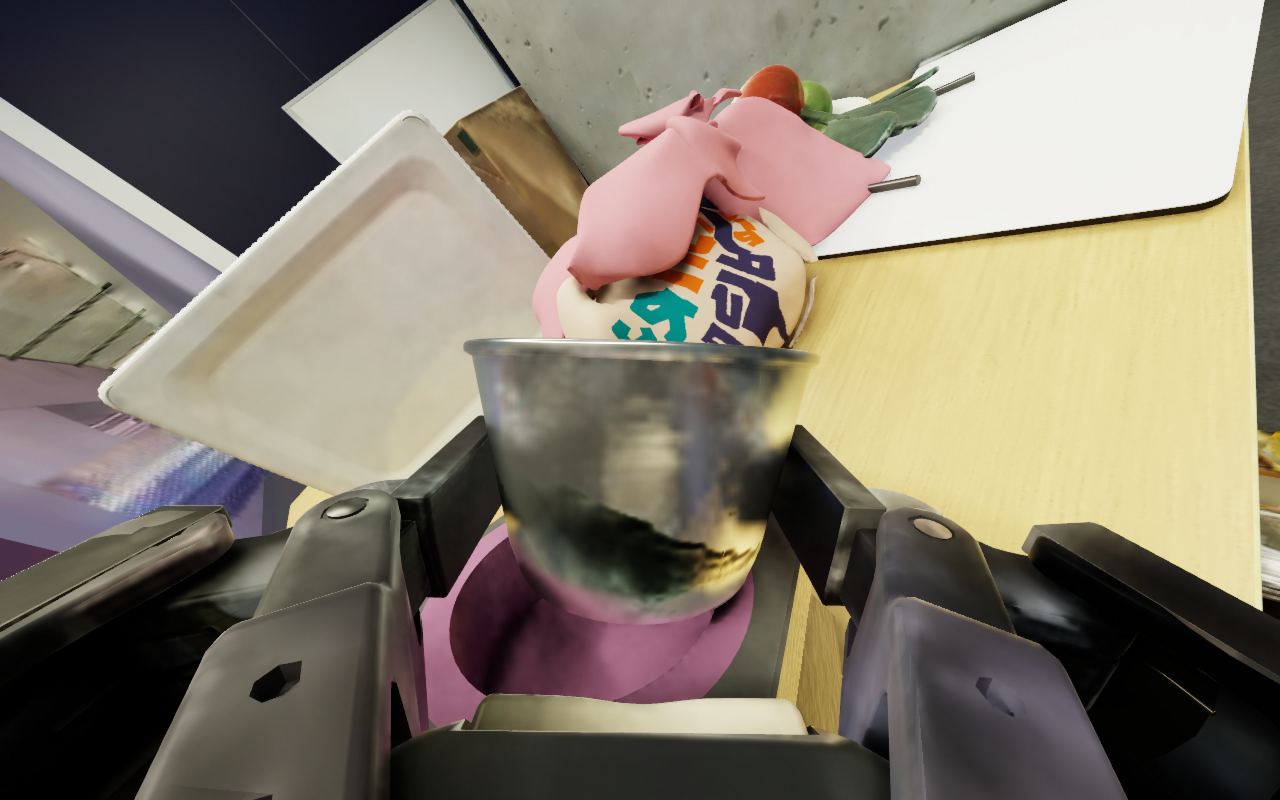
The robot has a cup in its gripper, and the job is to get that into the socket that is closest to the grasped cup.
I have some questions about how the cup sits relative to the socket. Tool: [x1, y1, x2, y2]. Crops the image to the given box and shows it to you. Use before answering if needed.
[330, 70, 1060, 800]
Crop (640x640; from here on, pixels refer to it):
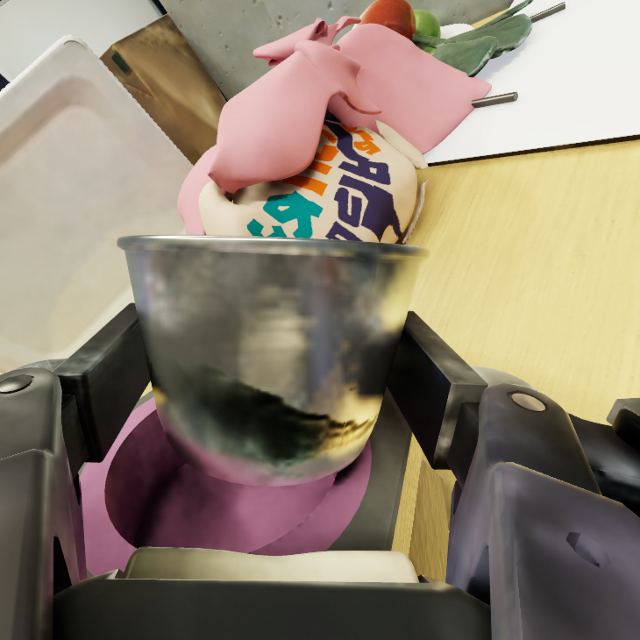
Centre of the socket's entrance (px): (227, 439)
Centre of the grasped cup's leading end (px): (266, 423)
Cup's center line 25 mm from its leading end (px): (269, 341)
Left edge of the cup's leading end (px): (167, 428)
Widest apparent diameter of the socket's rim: 247 px
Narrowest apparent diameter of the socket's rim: 172 px
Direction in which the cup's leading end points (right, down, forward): [-0.04, 0.99, 0.09]
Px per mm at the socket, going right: 3.2
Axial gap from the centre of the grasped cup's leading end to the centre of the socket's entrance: 7.9 mm
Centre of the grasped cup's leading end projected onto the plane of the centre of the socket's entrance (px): (269, 445)
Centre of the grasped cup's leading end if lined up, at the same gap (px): (223, 418)

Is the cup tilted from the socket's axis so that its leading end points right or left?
Left

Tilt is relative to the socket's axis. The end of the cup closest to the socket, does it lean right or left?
It leans left.

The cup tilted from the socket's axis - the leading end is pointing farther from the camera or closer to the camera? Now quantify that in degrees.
10° closer

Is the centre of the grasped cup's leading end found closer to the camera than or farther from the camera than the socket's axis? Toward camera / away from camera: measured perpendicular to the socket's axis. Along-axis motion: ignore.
Closer

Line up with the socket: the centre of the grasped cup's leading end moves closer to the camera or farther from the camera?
Farther
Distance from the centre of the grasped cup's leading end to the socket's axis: 14.2 mm
